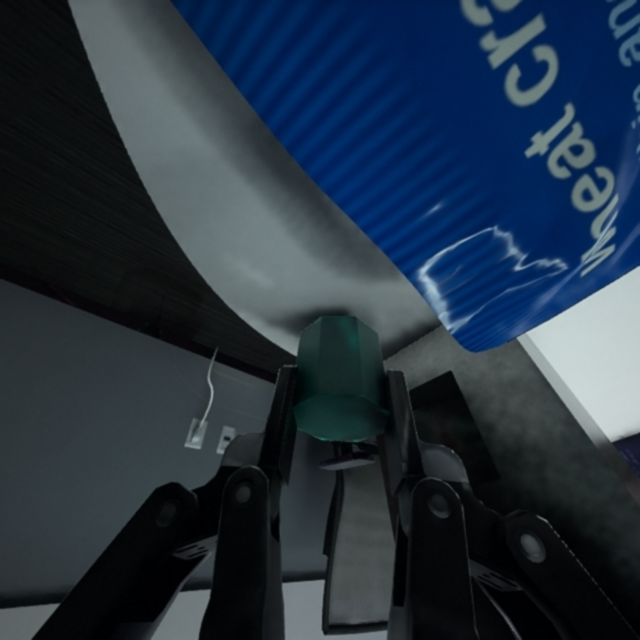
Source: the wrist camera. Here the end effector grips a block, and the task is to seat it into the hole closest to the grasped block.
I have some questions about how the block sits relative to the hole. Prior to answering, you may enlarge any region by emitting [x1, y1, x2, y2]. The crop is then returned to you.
[210, 250, 530, 570]
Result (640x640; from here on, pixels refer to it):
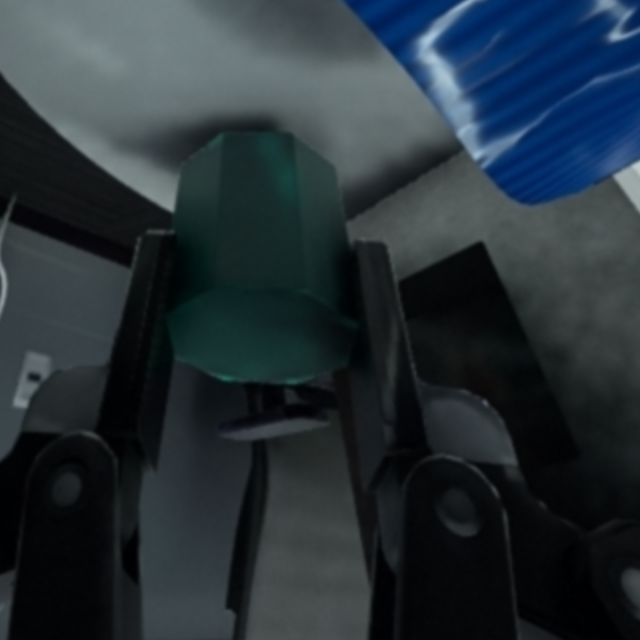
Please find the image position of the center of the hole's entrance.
(438,363)
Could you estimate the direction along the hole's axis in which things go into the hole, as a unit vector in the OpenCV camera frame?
[0.79, 0.40, 0.46]
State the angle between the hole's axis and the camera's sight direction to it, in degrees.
33
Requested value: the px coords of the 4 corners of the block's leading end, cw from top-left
(281,236), (334,205), (359,362), (289,388)
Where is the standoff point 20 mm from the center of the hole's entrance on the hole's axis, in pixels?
(380,344)
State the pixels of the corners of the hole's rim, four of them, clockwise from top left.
(349,305), (482,238), (582,458), (391,497)
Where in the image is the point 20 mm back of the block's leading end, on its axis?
(253,253)
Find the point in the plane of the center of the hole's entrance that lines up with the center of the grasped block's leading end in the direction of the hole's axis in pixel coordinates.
(380,314)
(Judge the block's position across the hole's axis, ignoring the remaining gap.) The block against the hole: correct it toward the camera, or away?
toward the camera
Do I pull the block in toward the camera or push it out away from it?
Pull it in toward the camera, 19 mm.
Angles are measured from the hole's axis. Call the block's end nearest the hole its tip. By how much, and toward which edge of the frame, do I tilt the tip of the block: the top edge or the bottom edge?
7° toward the top edge
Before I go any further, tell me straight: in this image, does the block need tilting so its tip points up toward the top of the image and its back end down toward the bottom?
Yes
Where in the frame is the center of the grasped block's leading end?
(313,289)
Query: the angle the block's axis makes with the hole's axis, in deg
7
